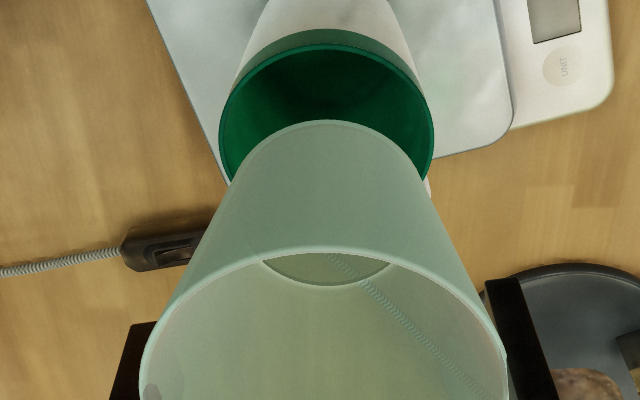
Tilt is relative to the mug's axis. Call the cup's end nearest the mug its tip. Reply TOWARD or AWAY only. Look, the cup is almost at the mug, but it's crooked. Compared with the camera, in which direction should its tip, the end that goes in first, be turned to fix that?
TOWARD
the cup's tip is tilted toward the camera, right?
no
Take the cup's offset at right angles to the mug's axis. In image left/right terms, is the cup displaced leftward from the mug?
No
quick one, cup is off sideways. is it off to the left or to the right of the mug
to the right
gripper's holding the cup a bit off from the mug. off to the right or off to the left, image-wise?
to the right
